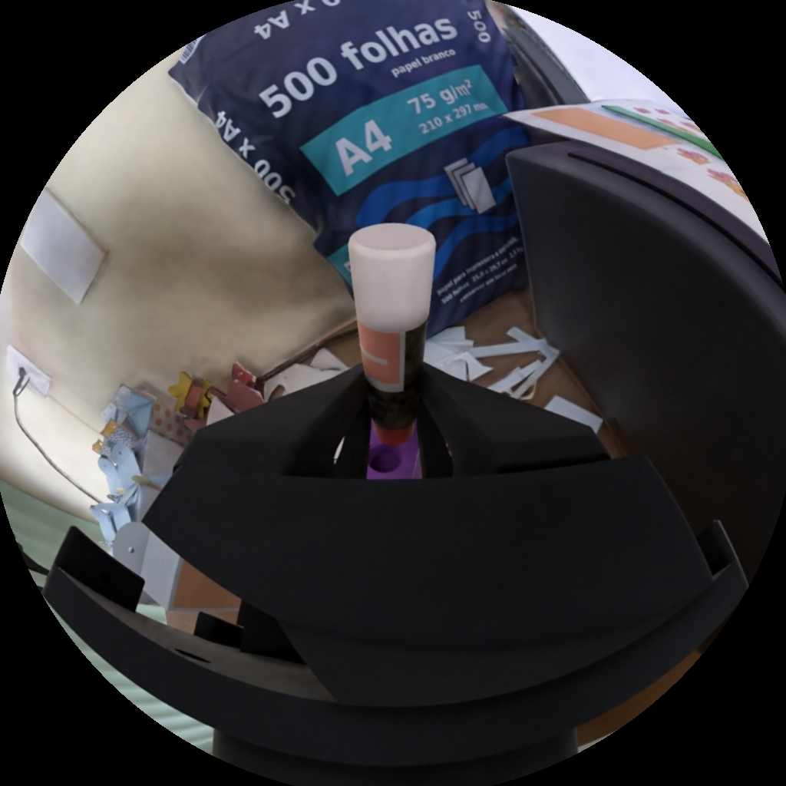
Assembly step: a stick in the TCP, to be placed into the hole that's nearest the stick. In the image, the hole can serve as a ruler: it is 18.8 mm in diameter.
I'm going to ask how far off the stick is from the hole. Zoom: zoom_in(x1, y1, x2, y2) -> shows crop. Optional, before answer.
zoom_in(270, 280, 470, 480)
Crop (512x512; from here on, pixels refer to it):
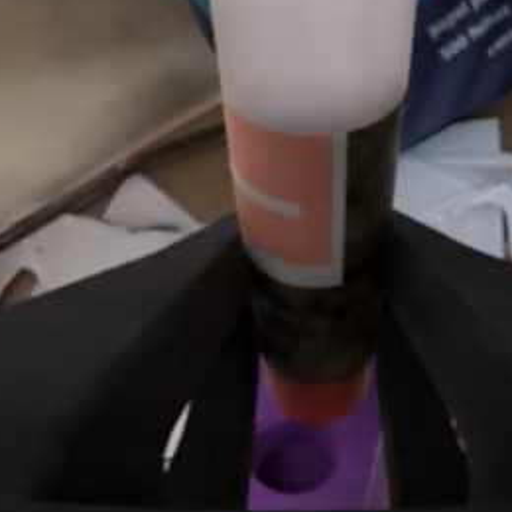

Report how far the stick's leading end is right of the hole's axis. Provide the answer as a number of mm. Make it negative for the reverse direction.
5.7

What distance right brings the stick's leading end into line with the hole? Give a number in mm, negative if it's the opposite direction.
-5.7

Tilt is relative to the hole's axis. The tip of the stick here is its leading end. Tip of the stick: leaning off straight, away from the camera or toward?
Toward

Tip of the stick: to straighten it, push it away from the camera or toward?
Away

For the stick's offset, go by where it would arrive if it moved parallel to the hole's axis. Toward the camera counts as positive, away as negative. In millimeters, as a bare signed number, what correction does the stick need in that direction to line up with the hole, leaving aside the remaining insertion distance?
1.8

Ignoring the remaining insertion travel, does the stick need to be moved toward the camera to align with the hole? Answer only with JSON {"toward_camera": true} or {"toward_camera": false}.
{"toward_camera": true}

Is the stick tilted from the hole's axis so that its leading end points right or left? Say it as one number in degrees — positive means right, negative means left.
-1
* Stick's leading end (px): (317, 381)
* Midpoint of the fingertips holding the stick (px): (316, 246)
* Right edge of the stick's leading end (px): (368, 377)
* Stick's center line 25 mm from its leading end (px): (316, 293)
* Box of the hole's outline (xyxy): [245, 406, 339, 494]
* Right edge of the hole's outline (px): (339, 445)
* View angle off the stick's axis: 28°
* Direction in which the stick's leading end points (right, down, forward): [0.01, 0.58, 0.81]
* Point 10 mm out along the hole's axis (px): (289, 432)
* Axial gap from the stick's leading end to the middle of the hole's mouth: 28.2 mm
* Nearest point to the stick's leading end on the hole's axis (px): (284, 393)
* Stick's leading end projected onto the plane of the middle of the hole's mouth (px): (319, 438)
